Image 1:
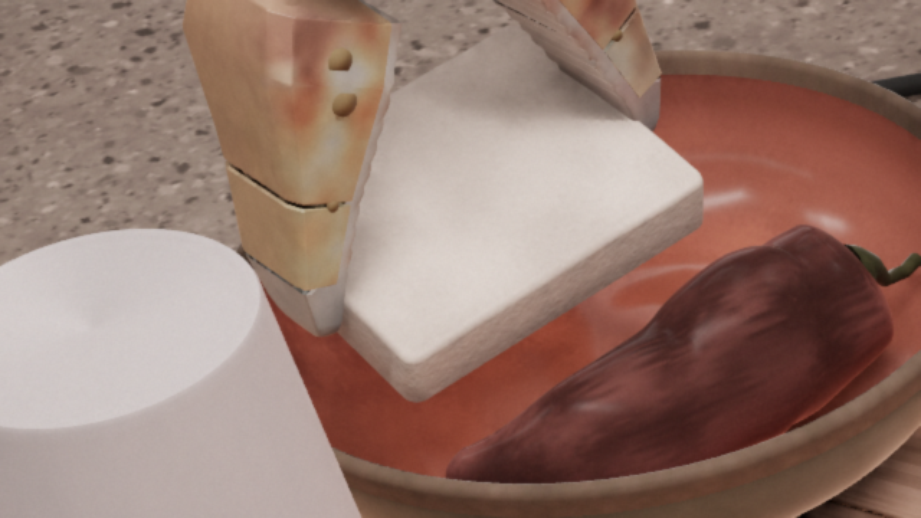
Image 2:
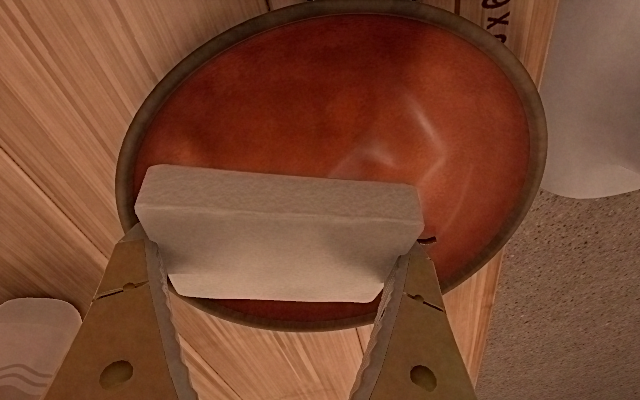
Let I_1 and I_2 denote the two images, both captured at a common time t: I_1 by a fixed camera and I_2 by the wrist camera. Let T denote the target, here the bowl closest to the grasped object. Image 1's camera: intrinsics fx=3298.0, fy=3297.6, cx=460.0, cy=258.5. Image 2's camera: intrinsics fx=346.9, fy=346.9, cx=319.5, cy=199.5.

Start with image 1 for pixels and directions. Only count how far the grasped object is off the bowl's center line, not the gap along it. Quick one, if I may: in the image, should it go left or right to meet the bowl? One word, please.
right

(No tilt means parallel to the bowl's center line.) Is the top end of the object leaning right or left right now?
Right

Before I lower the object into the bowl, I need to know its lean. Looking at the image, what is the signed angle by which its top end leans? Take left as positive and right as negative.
-4.6°

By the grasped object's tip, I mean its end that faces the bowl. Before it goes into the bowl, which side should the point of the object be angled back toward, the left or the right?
It should be angled back toward the right.

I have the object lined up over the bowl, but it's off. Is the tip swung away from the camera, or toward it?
Away from the camera.

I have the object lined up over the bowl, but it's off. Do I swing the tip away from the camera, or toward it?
Toward the camera.

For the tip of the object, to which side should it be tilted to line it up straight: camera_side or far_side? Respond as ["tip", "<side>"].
["tip", "camera_side"]

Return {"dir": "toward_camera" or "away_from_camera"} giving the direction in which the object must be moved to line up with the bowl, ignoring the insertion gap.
{"dir": "away_from_camera"}
